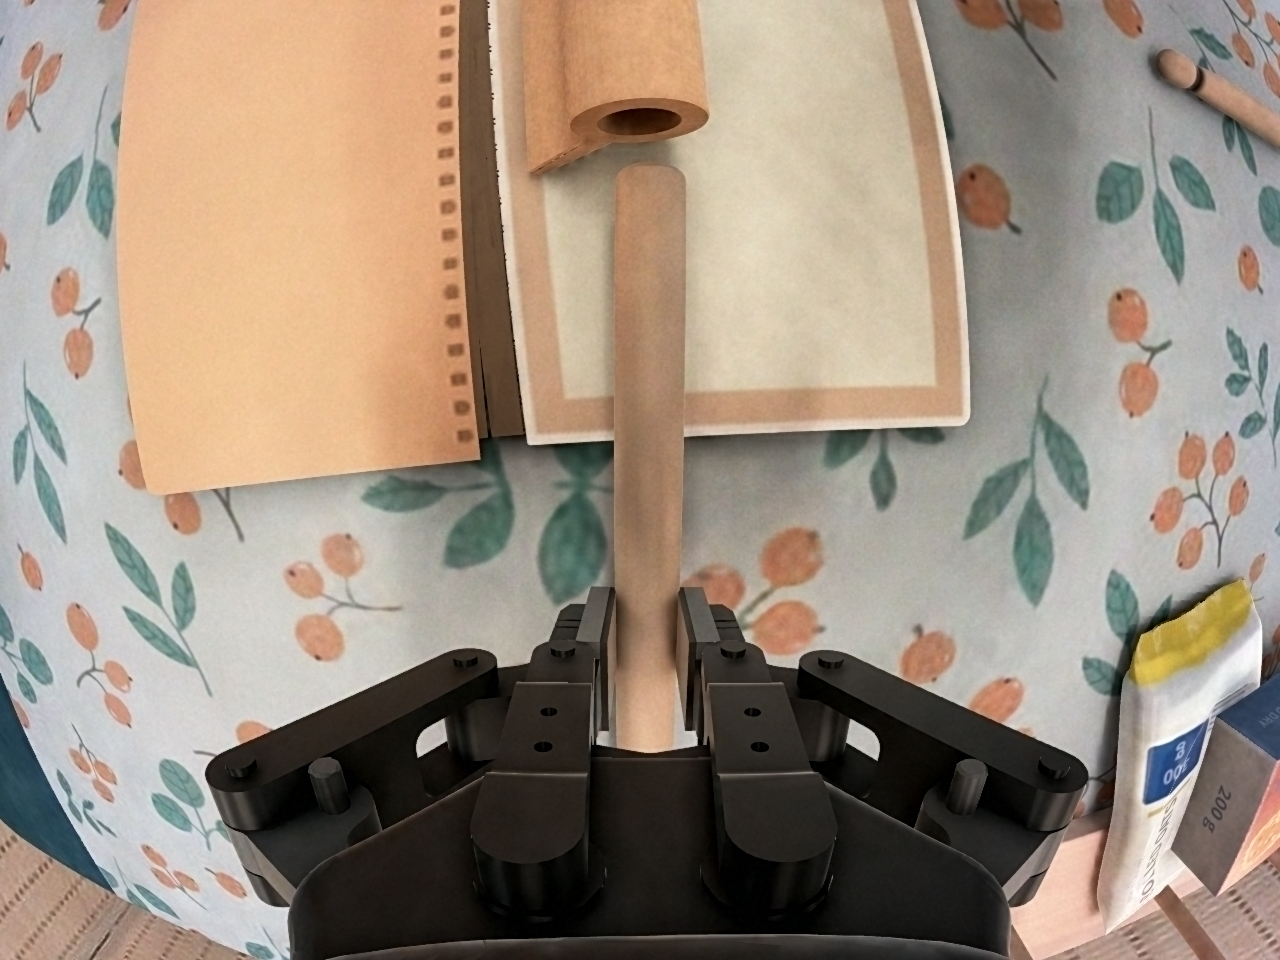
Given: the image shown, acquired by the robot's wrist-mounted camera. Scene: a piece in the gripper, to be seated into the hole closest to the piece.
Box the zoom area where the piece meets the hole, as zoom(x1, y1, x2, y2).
zoom(430, 60, 820, 450)
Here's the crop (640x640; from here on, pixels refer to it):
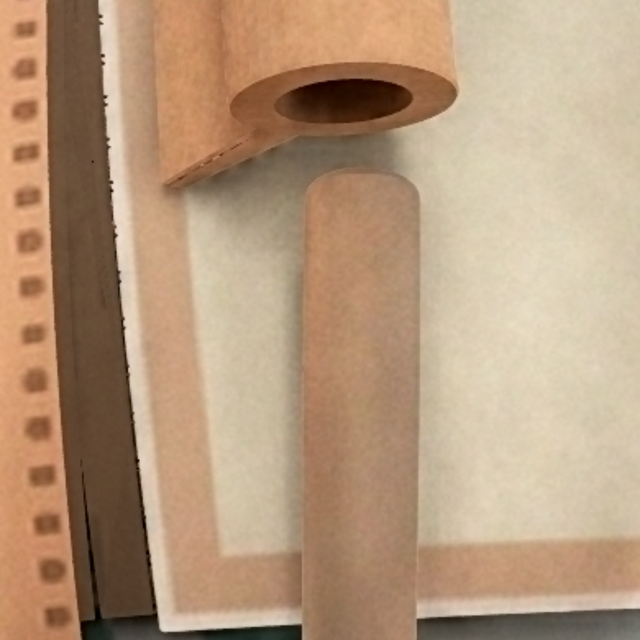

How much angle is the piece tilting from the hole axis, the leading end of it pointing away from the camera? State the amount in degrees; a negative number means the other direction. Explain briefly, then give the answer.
If it were straight, the piece would be seen about 75° from end-on
It's seen about 73° from end-on
Its back end leans 75 - 73 = 2° toward the camera, so its leading end points away from the camera
=> +2

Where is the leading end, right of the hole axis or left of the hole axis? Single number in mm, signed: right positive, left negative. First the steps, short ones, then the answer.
Leading end at (362, 171), hole at (343, 102)
Gap along the axis ≈ 8.0 mm
Pushed straight in, it lands at (358, 120)
Its miss has a component of 13.7 px right
Scale that way ≈ 7.17 px/mm
Offset = 13.7 / 7.17 = 1.9 mm
=> +1.9

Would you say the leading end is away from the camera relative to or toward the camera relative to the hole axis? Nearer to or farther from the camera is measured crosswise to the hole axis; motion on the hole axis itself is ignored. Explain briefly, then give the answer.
Leading end at (362, 171), hole at (343, 102)
Gap along the axis ≈ 8.0 mm
Pushed straight in, it lands at (358, 120)
Its miss has a component of 19.2 px away from the camera
Scale that way ≈ 2.2 px/mm
Offset = 19.2 / 2.2 = 8.7 mm
=> away

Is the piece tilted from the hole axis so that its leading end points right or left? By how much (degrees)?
right, 4°

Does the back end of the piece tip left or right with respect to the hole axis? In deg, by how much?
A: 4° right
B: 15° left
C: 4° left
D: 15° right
C

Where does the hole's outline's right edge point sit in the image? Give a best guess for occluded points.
(413, 98)

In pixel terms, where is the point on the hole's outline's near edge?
(341, 79)

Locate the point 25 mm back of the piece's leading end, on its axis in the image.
(361, 338)

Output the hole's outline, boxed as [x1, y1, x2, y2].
[274, 79, 412, 123]

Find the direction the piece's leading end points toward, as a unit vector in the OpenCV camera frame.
[0.01, -0.97, -0.23]

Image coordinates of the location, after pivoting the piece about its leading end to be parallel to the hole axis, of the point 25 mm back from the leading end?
(375, 338)
